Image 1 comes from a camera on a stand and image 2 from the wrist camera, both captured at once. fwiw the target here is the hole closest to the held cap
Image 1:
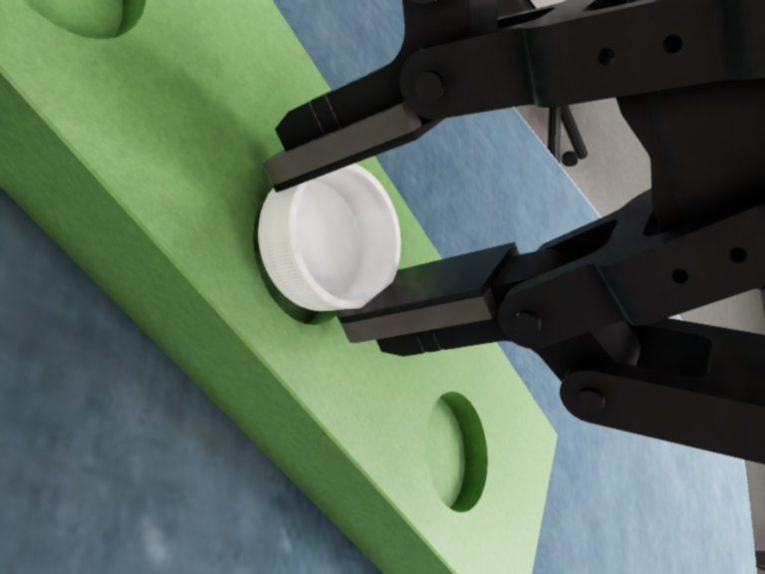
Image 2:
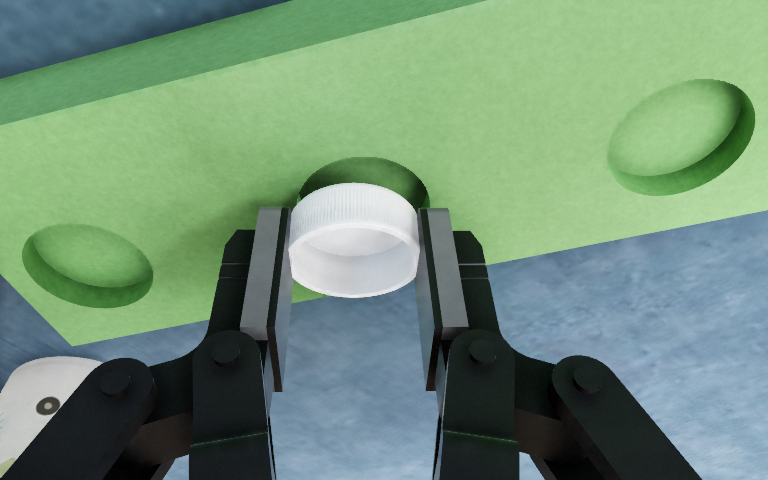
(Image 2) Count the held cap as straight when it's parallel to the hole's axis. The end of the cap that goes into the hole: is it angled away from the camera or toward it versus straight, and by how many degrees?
Toward the camera, 11°
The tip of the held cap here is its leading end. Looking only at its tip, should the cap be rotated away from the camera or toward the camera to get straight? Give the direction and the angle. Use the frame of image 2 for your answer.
Away from the camera, 11°
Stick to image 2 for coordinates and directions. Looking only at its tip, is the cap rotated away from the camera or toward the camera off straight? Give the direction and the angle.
Toward the camera, 11°
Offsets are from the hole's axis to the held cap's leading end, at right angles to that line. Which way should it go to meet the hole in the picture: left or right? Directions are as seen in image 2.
Right
